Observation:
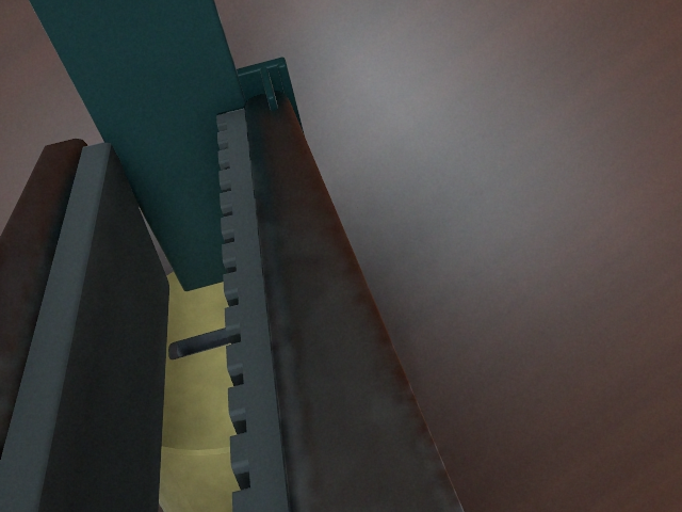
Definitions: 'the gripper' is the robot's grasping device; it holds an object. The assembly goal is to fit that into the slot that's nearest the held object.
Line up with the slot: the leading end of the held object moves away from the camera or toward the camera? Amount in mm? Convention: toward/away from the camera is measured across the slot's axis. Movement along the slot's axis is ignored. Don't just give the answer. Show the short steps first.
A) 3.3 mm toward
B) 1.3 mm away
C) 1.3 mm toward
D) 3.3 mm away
Leading end at x=240, y=274, slot at x=233, y=333
Gap along the axis ≈ 12.5 mm
Pushed straight in, it lands at x=263, y=338
Its miss has a component of 15.4 px toward the camera
Scale that way ≈ 4.65 px/mm
Offset = 15.4 / 4.65 = 3.3 mm
Answer: D
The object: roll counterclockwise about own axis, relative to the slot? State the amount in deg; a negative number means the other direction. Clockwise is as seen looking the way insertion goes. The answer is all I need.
-1
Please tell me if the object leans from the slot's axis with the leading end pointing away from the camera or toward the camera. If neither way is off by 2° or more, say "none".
Away
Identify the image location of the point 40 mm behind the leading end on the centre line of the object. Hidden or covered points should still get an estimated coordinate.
x=139, y=35
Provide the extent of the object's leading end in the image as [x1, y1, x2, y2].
[183, 254, 297, 294]
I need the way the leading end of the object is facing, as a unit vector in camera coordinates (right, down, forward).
[0.14, 0.58, 0.80]
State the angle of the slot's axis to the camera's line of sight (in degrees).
48°
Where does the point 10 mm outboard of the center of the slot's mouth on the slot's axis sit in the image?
x=213, y=283
